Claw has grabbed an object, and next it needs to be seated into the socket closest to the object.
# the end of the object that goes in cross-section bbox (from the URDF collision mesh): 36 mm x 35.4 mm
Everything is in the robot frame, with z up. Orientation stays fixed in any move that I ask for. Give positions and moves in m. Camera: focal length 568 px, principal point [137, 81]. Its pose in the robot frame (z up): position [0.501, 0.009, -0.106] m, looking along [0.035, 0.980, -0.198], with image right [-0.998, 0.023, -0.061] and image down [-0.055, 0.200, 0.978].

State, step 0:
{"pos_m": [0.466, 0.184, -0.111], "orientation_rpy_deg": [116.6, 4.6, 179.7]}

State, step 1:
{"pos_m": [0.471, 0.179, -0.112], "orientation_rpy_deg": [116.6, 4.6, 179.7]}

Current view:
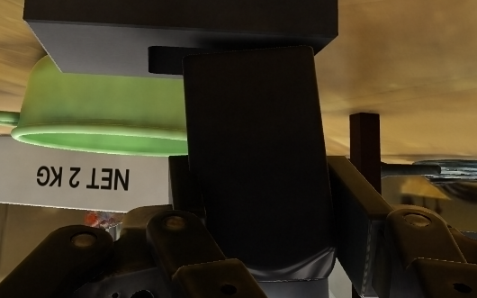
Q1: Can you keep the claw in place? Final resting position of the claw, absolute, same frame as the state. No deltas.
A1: [0.471, 0.179, -0.112]
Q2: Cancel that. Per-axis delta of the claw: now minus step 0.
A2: [0.005, -0.005, -0.001]
